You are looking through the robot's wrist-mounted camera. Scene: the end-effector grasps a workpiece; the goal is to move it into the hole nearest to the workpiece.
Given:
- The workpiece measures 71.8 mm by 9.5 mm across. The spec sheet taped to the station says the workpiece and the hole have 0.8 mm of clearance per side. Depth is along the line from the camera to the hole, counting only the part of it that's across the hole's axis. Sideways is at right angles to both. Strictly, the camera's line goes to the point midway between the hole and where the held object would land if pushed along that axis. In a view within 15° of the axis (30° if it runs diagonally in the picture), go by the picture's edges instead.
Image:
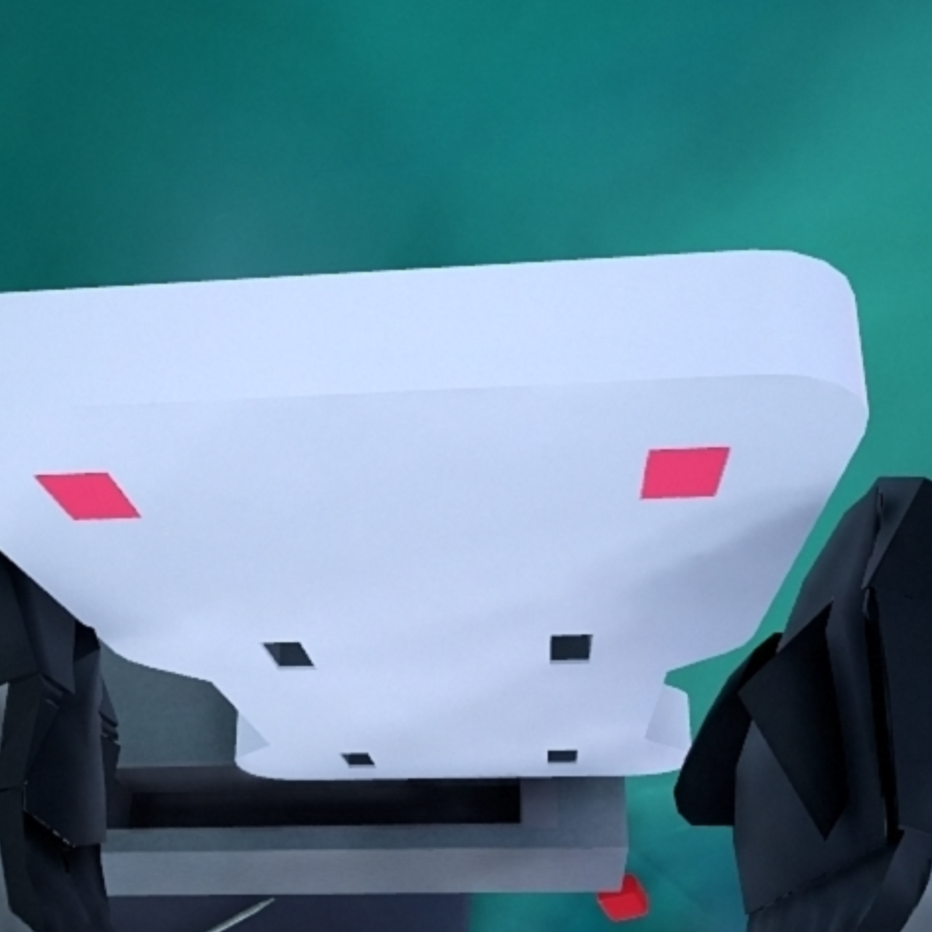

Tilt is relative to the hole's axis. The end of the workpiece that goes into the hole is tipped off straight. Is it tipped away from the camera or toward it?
away
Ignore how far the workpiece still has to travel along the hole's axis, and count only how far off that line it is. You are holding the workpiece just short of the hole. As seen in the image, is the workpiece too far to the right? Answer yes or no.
Yes
